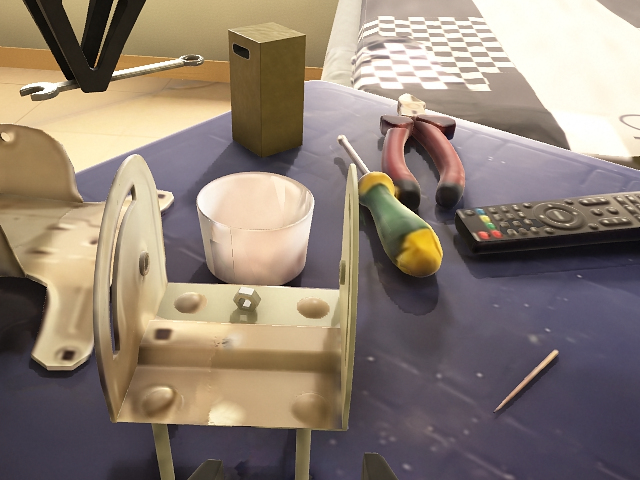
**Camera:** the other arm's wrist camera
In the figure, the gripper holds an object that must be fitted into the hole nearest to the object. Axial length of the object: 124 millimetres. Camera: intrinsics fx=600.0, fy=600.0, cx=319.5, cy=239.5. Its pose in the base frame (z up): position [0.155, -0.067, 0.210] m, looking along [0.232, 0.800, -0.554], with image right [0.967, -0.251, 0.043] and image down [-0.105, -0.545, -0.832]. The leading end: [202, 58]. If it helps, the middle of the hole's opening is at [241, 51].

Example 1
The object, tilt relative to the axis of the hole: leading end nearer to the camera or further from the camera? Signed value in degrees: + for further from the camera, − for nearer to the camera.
-2
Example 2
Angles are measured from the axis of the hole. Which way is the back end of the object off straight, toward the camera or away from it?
Away from the camera, by 2°.
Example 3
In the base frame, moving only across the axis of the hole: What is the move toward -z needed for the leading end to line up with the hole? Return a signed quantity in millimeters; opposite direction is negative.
0.2
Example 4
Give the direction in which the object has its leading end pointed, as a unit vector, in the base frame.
[0.91, 0.41, 0.02]
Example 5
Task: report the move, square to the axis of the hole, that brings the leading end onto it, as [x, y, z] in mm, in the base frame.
[0.0, -0.1, -0.2]
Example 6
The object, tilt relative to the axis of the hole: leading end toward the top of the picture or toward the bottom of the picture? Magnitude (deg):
up, 1°
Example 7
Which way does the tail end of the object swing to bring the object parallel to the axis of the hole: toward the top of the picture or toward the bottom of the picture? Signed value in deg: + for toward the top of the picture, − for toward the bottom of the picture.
1
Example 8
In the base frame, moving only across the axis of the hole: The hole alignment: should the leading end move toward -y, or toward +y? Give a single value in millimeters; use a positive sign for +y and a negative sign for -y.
-0.1
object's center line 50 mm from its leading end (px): [136, 71]
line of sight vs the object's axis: 64°
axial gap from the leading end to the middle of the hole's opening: 32.3 mm
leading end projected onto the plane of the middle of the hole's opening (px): [241, 51]
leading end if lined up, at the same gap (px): [203, 58]
